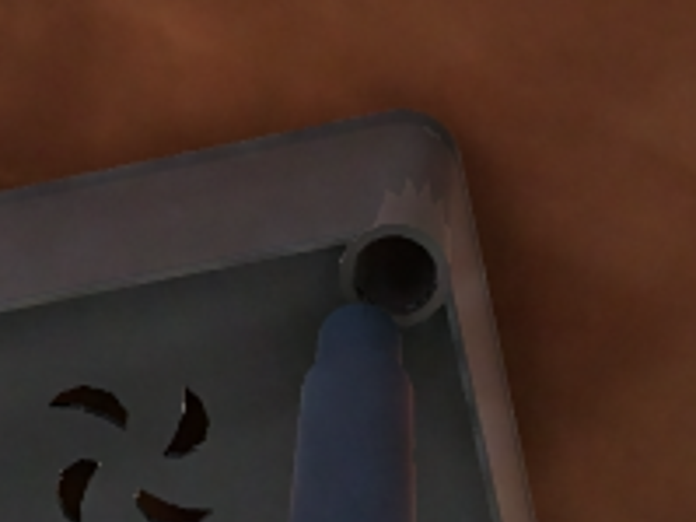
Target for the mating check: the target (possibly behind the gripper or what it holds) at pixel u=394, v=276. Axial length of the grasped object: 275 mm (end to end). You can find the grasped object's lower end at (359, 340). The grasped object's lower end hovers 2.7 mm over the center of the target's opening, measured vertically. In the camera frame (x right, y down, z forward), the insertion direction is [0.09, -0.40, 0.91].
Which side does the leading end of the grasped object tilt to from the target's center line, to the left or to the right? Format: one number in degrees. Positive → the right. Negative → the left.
-2

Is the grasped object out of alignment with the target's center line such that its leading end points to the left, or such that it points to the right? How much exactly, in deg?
left, 2 degrees

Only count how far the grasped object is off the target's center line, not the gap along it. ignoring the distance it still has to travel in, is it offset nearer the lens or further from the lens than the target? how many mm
further from the lens, 9.8 mm

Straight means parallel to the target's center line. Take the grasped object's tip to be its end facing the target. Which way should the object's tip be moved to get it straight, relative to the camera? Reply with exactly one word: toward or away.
away

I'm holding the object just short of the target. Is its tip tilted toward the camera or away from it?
Toward the camera.

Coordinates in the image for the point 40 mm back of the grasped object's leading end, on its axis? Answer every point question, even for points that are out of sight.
(354, 474)

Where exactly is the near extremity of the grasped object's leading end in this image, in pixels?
(363, 303)

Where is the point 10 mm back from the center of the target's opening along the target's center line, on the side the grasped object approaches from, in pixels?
(392, 300)

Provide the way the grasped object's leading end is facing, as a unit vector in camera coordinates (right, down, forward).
[0.06, -0.46, 0.88]

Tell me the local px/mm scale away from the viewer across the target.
6.3

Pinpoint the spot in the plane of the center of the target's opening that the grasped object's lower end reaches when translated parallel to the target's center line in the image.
(360, 334)

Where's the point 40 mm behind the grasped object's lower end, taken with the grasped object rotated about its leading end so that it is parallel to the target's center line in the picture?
(345, 456)
